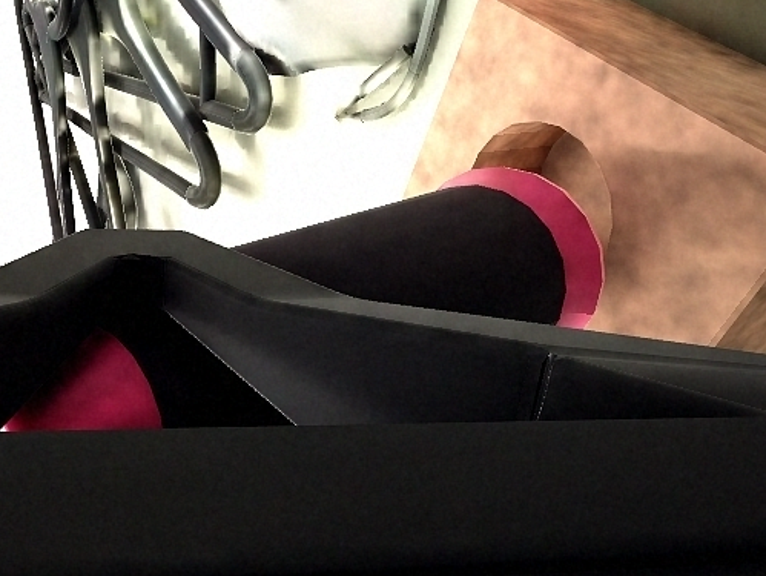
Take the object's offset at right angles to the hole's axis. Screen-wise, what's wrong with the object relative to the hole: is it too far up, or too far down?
It's too far down on the screen.

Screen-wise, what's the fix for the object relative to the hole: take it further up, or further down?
Take it further up on the screen.

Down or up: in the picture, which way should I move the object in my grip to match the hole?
up

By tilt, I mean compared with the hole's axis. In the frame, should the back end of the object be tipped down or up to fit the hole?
up

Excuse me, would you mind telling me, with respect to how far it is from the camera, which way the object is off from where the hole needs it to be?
Too near the camera

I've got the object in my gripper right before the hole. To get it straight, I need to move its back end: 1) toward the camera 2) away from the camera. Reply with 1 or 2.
2
